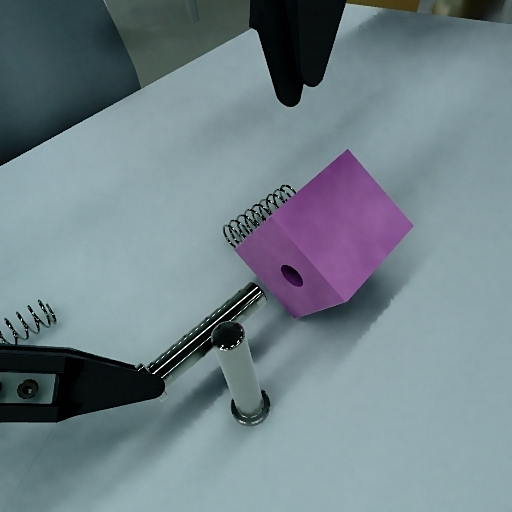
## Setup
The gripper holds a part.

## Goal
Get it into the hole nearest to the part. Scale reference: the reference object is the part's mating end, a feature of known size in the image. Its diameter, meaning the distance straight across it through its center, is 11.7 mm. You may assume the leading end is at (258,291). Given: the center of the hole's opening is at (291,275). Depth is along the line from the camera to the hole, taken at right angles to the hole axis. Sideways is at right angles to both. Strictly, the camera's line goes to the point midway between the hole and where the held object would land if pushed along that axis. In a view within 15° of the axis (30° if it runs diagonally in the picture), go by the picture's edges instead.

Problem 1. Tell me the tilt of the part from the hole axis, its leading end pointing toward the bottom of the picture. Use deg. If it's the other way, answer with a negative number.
+4
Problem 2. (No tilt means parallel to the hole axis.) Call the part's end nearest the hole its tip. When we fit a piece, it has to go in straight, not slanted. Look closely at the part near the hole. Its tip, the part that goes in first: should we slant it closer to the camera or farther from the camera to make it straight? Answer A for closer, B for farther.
B
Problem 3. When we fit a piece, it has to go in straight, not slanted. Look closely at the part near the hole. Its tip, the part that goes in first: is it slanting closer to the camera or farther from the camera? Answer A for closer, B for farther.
A
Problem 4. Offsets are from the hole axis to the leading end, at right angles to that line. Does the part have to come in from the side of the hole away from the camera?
Yes
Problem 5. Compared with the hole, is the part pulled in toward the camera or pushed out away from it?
Pushed out
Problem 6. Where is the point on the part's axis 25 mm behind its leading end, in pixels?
(214,328)
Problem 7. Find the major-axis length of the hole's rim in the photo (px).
28 px
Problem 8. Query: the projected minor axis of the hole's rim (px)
13 px
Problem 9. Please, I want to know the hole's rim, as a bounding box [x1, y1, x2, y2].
[281, 264, 302, 286]
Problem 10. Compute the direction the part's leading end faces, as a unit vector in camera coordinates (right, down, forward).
[0.73, -0.58, 0.36]
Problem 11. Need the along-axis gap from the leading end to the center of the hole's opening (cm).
1.56 cm
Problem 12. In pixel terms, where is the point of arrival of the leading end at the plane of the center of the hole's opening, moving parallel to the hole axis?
(281,269)
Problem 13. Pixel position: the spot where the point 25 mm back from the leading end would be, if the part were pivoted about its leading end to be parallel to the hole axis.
(217,330)
